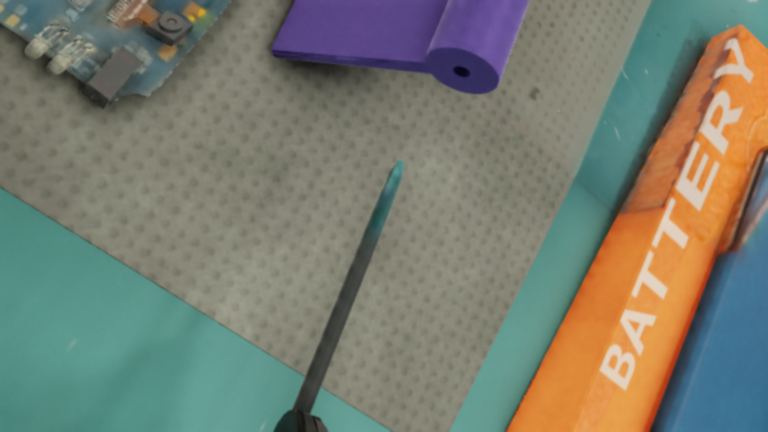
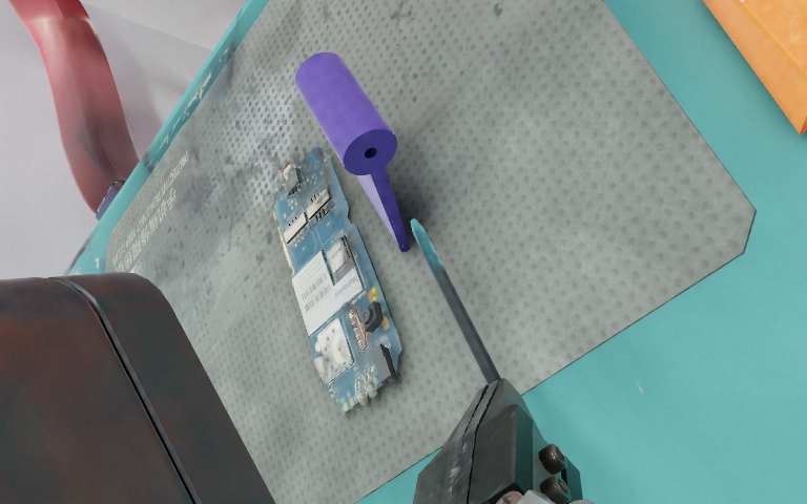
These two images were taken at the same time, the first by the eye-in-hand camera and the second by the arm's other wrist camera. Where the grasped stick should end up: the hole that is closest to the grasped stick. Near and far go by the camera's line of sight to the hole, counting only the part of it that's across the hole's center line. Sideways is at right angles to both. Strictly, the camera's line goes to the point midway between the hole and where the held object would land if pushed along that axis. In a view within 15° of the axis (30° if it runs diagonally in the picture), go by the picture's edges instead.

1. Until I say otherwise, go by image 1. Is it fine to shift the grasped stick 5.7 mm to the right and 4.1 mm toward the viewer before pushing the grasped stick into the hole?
Not yet. Tilt the grasped stick's rear end 6° away from the viewer, pivoting on its leading end. Then make that move, and push it straight in.
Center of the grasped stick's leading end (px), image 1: (400, 162)
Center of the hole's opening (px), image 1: (461, 71)
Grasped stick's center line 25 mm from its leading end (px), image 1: (363, 253)
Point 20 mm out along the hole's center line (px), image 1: (434, 140)
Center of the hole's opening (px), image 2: (370, 153)
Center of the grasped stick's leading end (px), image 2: (413, 220)
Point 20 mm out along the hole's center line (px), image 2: (397, 194)
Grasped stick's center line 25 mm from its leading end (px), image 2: (443, 280)
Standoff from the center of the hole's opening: 26.8 mm
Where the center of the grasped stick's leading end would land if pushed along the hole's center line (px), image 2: (377, 165)
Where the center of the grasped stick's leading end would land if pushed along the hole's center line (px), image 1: (437, 71)

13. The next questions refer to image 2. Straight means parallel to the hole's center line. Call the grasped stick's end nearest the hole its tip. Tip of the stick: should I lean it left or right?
Left.

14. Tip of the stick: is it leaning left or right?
Right.
